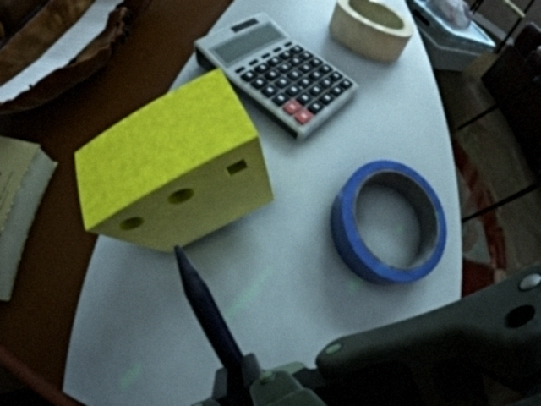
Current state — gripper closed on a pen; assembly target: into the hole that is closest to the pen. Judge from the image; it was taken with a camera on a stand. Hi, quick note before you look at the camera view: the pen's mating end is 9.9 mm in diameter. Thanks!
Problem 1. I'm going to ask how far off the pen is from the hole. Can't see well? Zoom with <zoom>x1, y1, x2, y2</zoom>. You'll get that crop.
<zoom>80, 160, 270, 350</zoom>
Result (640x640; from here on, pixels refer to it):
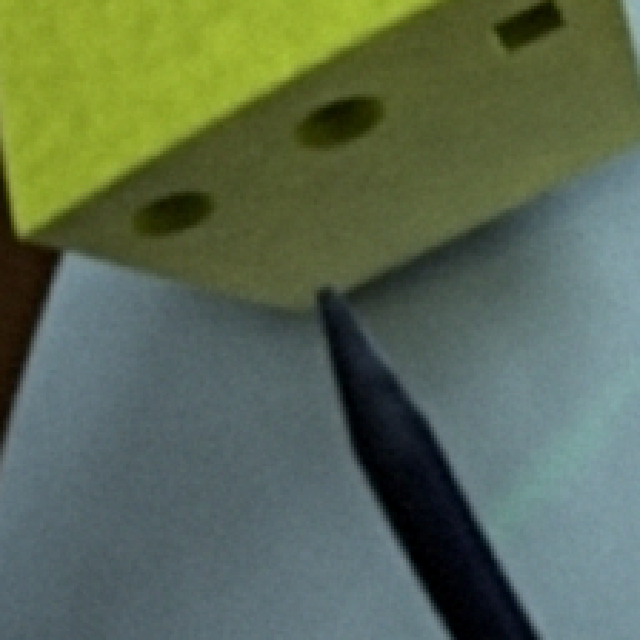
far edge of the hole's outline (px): (345, 143)
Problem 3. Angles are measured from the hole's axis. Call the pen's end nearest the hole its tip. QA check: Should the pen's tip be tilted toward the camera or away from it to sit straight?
The tip should be tilted 13.8° away from the camera.
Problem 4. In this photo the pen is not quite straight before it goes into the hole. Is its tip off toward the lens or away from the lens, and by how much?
Toward the lens, 13.8°
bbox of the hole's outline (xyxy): [293, 95, 387, 149]
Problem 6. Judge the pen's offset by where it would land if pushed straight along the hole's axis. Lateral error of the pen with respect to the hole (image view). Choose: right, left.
Left
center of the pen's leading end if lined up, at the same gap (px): (394, 262)
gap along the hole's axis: 19.3 mm
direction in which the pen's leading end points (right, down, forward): [-0.40, -0.91, 0.05]
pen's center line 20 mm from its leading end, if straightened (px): (389, 449)
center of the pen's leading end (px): (323, 288)
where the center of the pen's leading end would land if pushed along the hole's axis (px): (272, 145)
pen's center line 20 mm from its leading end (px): (394, 445)
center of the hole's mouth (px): (340, 123)
